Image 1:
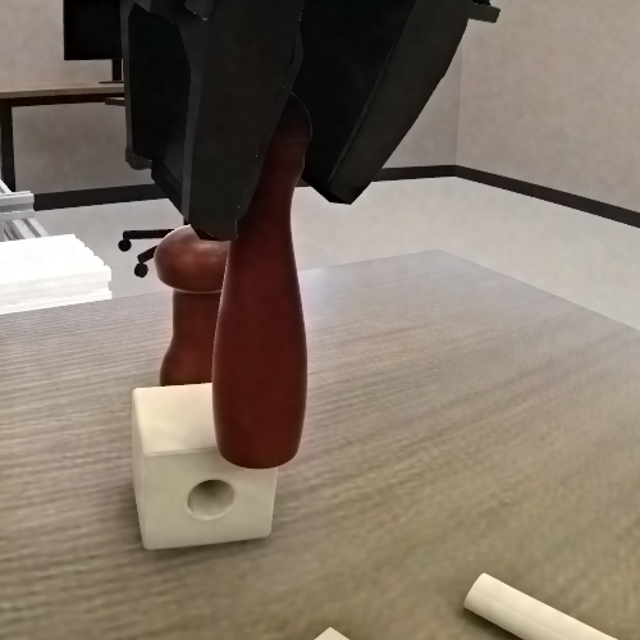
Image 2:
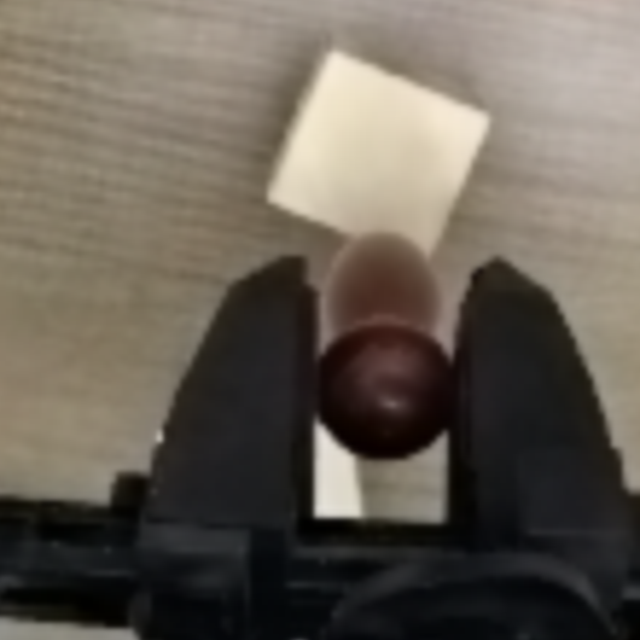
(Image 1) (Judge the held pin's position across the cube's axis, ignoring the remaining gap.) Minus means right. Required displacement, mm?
12.6 mm

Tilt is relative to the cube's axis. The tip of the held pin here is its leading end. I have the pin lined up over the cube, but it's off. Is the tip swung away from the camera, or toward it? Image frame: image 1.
Toward the camera.

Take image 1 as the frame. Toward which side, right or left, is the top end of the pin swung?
left

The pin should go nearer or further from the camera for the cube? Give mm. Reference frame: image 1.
Further, 15.8 mm.
